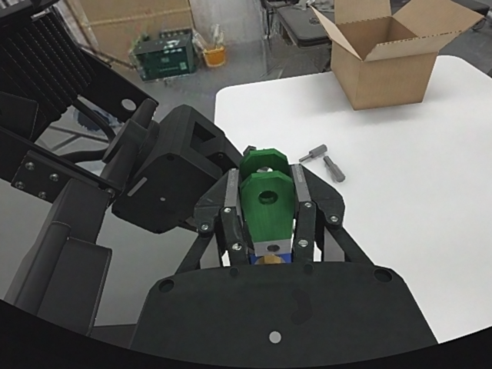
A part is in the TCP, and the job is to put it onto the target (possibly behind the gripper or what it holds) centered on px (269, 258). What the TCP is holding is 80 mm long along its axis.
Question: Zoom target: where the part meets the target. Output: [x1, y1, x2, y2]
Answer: [230, 200, 330, 300]
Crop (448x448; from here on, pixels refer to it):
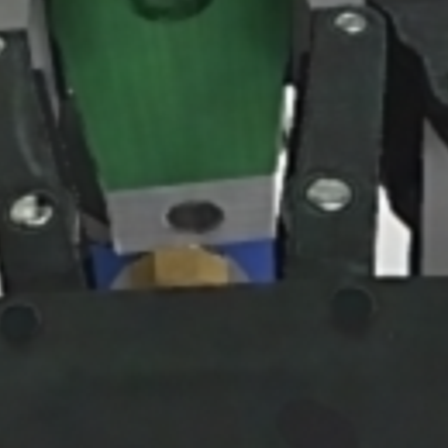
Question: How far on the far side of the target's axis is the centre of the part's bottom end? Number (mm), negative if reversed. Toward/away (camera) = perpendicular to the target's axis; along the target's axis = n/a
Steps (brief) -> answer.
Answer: Lower end at [190, 196], target at [175, 264]
Gap along the axis ≈ 26.1 mm
Pushed straight on, it lands at [200, 278]
Its miss has a component of 17.4 px closer to the camera
Scale that way ≈ 4.95 px/mm
Offset = 17.4 / 4.95 = 3.5 mm
Final answer: -3.5
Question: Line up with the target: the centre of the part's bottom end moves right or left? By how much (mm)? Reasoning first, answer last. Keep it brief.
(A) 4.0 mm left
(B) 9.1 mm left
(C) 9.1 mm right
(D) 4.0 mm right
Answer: Lower end at [190, 196], target at [175, 264]
Gap along the axis ≈ 26.1 mm
Pushed straight on, it lands at [200, 278]
Its miss has a component of 22.4 px right
Scale that way ≈ 5.55 px/mm
Offset = 22.4 / 5.55 = 4.0 mm
Final answer: A
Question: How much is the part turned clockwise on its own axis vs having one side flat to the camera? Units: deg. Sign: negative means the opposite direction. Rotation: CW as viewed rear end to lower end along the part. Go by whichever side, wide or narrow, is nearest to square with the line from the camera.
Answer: -1
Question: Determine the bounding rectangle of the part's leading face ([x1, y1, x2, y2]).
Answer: [108, 140, 278, 256]
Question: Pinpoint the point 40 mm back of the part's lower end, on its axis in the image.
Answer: [173, 41]
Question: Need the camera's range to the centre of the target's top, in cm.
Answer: 24.2 cm
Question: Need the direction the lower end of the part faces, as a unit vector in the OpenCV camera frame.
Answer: [0.12, 0.70, 0.70]
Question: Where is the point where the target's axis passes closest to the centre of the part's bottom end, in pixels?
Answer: [163, 182]
